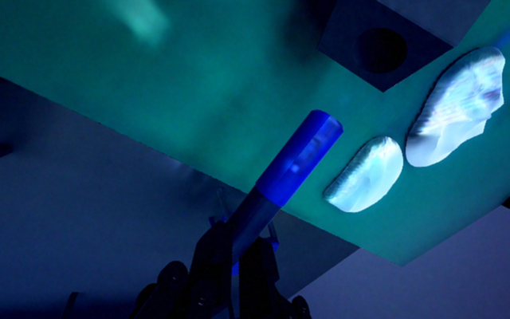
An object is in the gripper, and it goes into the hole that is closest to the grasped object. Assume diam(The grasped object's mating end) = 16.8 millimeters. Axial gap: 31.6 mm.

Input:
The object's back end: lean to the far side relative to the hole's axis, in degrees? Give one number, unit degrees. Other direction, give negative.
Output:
+10
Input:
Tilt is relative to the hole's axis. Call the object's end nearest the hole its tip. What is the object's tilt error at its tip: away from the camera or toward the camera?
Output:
The tip is off by 10° toward the camera.
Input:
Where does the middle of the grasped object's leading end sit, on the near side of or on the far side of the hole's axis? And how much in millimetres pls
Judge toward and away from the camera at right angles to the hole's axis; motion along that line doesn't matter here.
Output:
far side, 4.5 mm
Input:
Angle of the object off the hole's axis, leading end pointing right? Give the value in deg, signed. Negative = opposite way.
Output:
+1
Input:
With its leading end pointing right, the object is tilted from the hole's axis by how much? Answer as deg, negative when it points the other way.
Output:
+1
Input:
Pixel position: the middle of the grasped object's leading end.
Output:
(328, 119)
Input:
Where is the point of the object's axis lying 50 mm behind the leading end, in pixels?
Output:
(260, 205)
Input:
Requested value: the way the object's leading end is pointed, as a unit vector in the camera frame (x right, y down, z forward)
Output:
[0.58, -0.79, -0.18]
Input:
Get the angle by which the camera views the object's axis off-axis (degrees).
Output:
76°
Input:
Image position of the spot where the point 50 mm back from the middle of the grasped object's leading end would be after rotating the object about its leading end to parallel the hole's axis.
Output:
(258, 211)
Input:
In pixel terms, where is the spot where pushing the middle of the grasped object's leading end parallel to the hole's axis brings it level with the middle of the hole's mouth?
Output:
(371, 61)
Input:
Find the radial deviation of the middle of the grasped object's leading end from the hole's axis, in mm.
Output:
4.5 mm
